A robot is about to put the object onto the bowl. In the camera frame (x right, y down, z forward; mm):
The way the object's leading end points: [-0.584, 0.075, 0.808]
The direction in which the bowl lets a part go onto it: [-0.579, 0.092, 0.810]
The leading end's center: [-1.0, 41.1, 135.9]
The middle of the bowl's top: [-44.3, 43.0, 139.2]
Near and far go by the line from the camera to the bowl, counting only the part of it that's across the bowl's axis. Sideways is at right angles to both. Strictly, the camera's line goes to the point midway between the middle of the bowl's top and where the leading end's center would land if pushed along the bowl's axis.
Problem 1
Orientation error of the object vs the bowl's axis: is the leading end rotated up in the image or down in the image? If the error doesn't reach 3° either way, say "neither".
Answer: neither
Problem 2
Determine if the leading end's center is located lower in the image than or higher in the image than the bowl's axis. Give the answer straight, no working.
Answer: higher
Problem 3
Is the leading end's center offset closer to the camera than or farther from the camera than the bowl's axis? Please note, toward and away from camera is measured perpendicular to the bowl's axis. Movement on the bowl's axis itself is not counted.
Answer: farther
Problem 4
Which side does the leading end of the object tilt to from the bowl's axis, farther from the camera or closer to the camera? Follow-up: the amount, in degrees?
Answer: 1° closer
